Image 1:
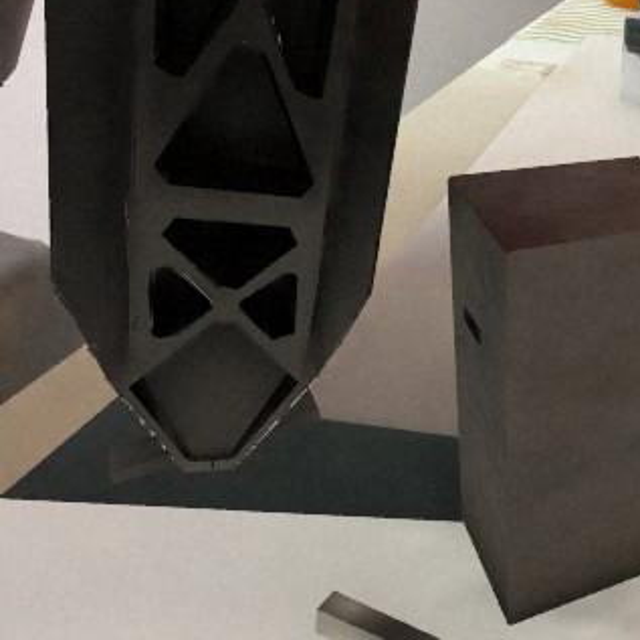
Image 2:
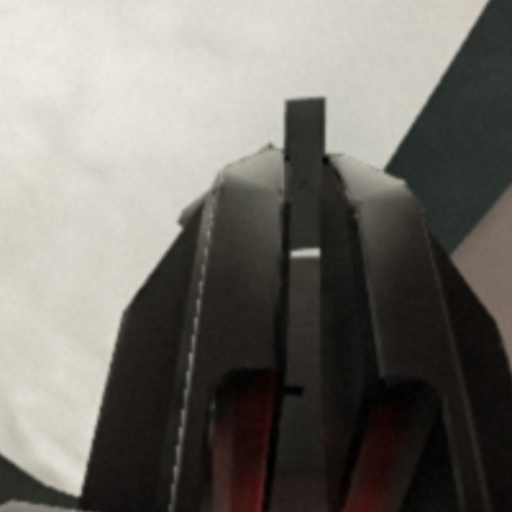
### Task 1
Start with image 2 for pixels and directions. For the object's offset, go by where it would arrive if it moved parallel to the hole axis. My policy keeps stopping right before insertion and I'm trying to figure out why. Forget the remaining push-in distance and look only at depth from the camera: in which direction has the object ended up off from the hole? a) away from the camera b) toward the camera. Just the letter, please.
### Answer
a

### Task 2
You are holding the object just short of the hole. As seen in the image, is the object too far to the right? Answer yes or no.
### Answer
Yes

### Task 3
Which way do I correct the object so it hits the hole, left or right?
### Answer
left

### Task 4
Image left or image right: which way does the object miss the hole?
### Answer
Image right

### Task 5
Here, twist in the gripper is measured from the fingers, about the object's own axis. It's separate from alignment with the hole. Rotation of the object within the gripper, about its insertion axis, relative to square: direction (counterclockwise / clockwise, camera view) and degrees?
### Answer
counterclockwise, 6°

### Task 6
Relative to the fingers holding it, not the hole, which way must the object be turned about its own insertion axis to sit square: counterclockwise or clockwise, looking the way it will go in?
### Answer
Clockwise

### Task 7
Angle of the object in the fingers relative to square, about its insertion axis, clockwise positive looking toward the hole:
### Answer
-6°

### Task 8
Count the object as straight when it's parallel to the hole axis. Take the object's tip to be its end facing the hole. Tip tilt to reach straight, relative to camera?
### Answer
5° away from the camera.

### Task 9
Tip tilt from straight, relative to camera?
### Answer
5° toward the camera.

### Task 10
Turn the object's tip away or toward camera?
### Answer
away

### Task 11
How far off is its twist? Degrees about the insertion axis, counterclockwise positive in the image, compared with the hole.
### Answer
+7

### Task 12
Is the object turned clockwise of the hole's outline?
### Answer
No.
